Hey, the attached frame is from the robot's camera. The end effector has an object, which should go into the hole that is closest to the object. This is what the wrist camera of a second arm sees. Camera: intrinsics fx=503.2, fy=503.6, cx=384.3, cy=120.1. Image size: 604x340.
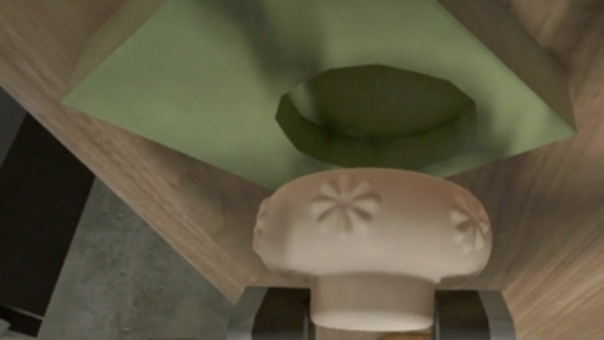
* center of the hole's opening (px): (378, 127)
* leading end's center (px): (376, 201)
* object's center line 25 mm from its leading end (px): (371, 315)
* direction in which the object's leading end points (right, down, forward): [0.03, -0.89, 0.46]
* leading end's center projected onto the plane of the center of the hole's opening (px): (379, 117)

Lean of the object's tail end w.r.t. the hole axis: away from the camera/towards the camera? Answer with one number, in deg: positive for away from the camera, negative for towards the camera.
4.4

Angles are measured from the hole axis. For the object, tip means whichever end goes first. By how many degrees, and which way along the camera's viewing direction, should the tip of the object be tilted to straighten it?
4.4° away from the camera

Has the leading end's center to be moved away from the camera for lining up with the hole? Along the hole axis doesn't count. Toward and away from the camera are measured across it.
yes

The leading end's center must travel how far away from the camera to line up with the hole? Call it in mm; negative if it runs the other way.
5.2
